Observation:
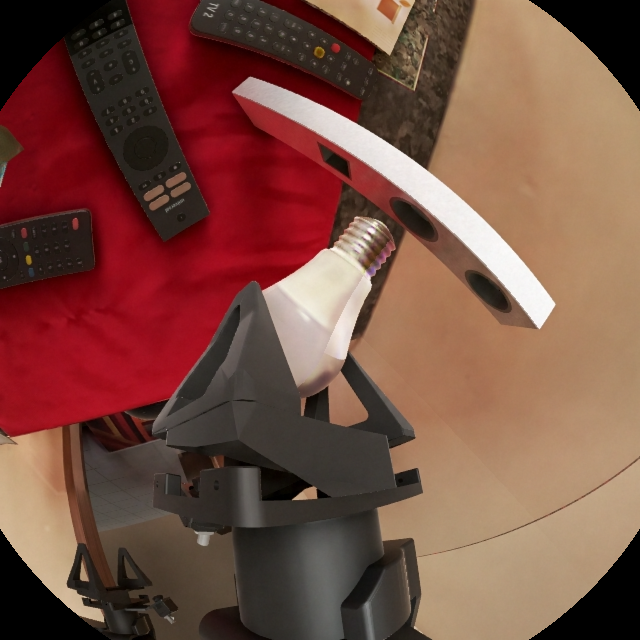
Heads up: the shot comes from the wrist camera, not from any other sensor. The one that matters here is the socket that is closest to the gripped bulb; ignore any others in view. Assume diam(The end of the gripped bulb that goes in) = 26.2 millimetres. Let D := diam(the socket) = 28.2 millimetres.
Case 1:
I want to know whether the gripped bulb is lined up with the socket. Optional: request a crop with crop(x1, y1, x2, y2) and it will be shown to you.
crop(220, 140, 500, 420)
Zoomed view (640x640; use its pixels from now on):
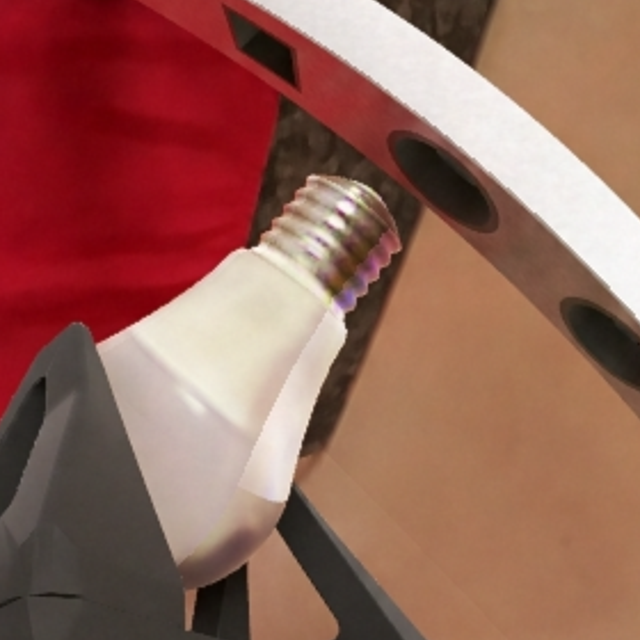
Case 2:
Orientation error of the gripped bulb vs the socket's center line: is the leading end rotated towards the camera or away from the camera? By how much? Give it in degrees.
0°
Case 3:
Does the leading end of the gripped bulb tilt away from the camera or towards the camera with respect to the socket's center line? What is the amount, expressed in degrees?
0°
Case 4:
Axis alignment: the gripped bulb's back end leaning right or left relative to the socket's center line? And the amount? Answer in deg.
right, 4°
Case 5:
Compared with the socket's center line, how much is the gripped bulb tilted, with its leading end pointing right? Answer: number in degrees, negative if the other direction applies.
-4
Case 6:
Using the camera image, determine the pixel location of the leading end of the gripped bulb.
(369, 194)
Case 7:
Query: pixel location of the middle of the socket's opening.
(442, 182)
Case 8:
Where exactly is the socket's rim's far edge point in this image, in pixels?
(427, 195)
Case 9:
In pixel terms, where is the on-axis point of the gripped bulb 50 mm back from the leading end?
(233, 367)
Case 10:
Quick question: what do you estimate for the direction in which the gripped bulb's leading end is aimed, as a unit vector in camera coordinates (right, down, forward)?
[0.61, -0.78, -0.14]
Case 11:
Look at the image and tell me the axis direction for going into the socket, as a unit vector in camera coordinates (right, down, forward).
[0.66, -0.73, -0.14]
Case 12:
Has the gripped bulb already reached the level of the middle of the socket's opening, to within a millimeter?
no
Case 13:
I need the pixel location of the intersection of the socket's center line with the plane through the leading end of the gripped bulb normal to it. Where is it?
(402, 226)
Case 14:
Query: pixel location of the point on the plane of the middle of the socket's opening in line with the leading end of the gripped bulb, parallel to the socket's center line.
(410, 150)
